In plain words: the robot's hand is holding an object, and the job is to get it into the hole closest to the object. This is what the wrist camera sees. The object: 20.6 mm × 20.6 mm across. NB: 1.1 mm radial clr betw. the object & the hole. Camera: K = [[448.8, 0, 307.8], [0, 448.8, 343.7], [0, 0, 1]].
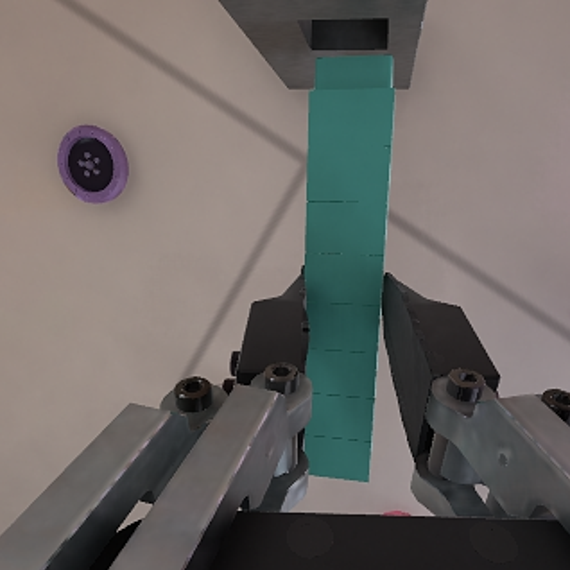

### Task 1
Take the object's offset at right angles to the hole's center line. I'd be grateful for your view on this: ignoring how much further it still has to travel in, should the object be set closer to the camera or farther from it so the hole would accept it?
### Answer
farther
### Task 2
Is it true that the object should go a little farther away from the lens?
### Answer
Yes
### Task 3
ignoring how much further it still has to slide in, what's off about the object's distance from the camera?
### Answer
it's too close
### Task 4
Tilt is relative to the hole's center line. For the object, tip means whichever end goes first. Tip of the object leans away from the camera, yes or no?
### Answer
Yes
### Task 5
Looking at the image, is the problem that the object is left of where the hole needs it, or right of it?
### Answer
It's right of it.
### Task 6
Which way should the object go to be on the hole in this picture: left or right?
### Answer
left
